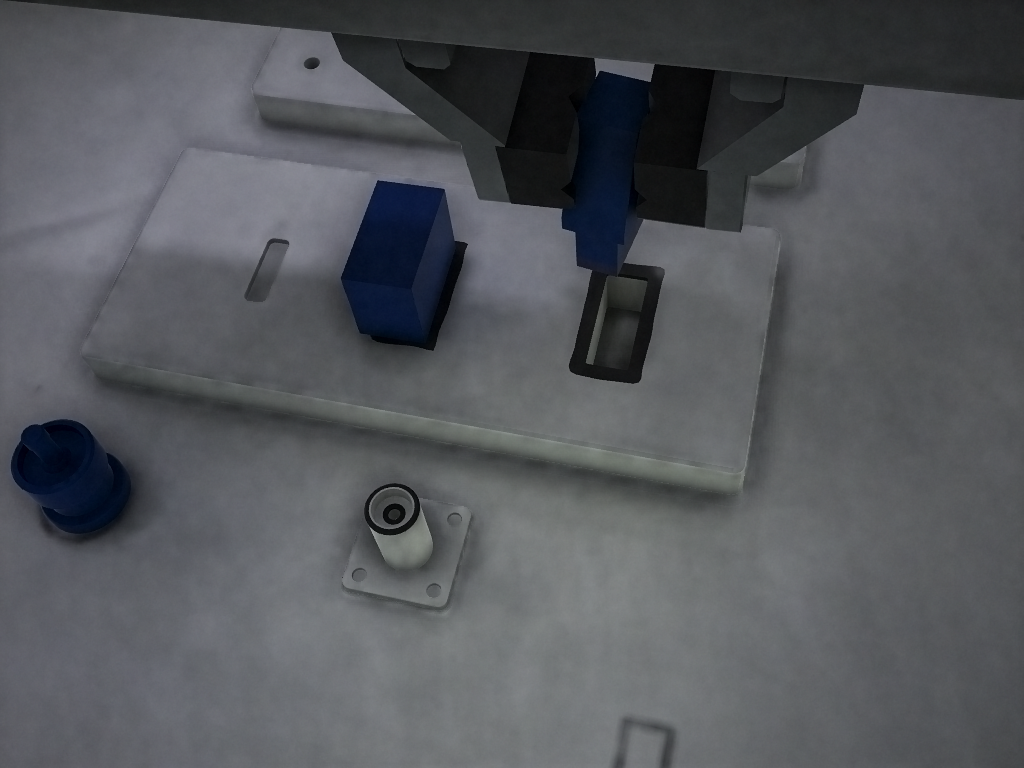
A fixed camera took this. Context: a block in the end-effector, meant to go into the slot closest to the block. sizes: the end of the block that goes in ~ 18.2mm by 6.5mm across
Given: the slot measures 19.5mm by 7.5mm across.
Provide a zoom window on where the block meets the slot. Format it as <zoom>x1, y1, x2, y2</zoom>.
<zoom>350, 0, 800, 450</zoom>
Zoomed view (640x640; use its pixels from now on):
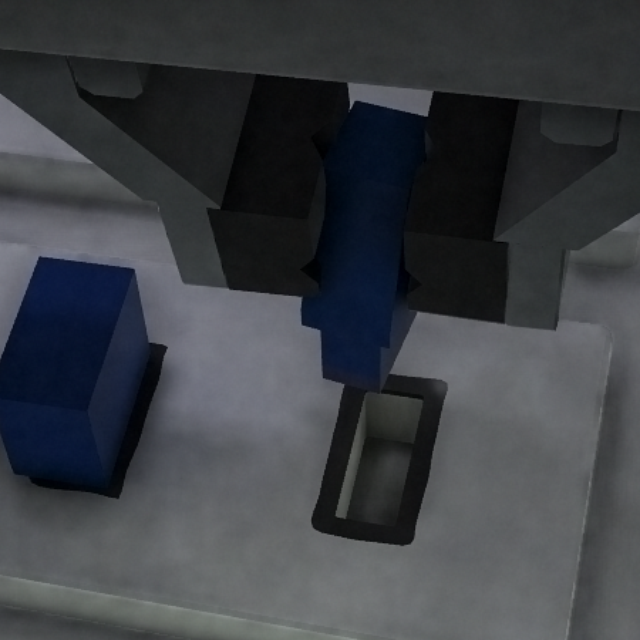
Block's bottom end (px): (380, 323)
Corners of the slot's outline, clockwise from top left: (365, 385), (425, 394), (395, 527), (333, 517)
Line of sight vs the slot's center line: 34°
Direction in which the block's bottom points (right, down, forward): [0.08, 0.54, 0.84]
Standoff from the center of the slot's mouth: 23 mm
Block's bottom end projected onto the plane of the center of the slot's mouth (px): (379, 441)
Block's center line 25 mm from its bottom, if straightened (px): (382, 155)

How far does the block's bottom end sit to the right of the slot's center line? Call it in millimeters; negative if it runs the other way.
0

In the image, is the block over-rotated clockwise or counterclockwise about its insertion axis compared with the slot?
clockwise

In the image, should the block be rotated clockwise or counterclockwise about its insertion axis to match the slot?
counterclockwise

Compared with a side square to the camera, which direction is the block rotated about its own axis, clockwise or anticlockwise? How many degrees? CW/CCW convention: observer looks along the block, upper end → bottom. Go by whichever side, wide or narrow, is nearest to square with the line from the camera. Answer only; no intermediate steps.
Clockwise, 20°

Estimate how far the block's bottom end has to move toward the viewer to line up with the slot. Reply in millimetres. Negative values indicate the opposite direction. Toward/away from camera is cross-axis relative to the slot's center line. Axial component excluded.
+2

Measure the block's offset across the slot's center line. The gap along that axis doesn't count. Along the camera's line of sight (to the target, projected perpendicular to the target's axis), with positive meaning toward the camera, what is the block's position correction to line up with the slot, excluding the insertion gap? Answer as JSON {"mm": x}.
{"mm": 2}

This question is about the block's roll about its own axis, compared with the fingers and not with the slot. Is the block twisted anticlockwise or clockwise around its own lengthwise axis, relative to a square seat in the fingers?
Clockwise

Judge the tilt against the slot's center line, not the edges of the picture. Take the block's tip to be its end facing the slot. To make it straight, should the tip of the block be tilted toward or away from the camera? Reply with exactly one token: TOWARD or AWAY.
AWAY
